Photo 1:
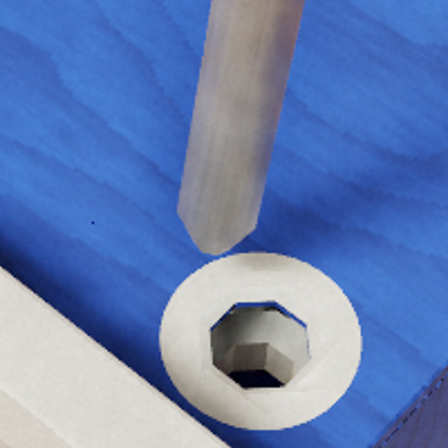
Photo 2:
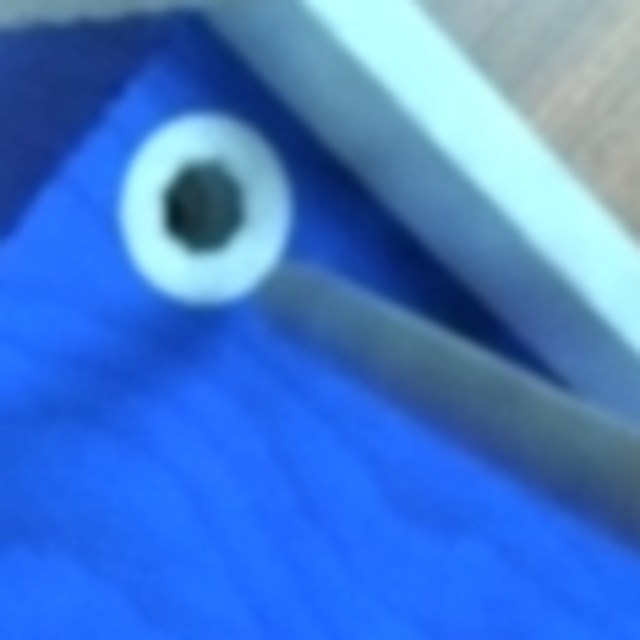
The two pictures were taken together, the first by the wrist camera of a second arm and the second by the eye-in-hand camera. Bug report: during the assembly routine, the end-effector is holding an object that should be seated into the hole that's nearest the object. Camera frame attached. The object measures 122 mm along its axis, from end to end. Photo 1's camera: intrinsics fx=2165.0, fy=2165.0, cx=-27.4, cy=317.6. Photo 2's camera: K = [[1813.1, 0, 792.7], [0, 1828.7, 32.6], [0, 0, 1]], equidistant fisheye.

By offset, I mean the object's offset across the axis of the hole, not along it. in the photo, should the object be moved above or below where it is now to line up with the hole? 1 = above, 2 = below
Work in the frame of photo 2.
1
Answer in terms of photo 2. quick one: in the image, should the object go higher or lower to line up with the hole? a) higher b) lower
a
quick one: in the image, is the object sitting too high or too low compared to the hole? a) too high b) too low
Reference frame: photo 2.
b
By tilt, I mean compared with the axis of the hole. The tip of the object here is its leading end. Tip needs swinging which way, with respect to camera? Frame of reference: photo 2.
Toward the camera.
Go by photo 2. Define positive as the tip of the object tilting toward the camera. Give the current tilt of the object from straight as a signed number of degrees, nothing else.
-4
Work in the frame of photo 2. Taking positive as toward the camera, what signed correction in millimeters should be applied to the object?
+5.4 mm
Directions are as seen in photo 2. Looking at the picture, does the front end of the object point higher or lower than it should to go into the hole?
higher
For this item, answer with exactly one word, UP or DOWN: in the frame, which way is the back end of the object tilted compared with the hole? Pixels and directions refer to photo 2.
DOWN
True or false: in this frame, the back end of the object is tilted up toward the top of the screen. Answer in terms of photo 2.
False
